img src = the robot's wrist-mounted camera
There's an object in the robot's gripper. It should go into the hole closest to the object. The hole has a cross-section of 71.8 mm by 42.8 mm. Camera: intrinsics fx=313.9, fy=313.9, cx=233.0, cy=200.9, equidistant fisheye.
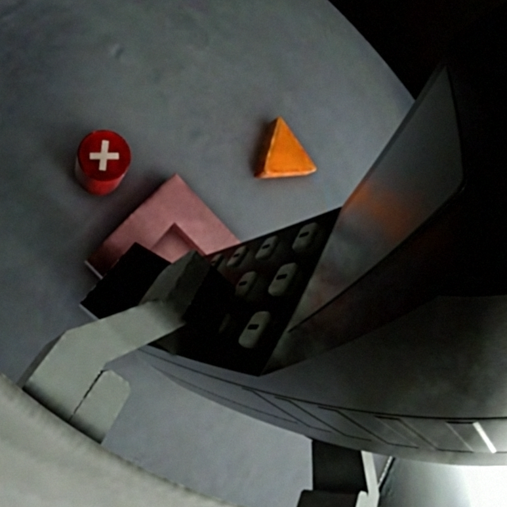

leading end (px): [151, 319]
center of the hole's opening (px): [193, 287]
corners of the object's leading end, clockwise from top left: [128, 249], [216, 328], [178, 385], [78, 305]
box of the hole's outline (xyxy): [127, 221, 251, 349]
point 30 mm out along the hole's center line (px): [216, 288]
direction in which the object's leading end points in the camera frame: [-0.54, 0.31, 0.78]
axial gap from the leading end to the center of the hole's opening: 11 mm
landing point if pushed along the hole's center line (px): [146, 317]
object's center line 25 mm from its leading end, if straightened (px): [166, 325]
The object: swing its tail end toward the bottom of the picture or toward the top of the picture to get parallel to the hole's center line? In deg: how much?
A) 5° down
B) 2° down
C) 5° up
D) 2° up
A
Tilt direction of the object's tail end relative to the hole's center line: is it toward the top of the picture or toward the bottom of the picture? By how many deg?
5° up
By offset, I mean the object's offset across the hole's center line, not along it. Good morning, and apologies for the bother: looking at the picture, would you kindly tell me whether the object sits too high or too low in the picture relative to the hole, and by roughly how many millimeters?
Too low, by 22 mm
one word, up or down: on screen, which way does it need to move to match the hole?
up
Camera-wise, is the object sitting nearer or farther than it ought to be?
nearer
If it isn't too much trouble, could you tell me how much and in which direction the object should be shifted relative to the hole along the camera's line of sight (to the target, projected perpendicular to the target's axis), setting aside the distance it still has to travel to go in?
26 mm away from the camera
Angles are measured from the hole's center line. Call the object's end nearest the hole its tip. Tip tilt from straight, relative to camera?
2° toward the camera.
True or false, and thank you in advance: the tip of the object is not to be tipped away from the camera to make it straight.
False
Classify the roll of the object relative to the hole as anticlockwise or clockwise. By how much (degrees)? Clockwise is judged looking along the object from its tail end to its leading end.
1° anticlockwise
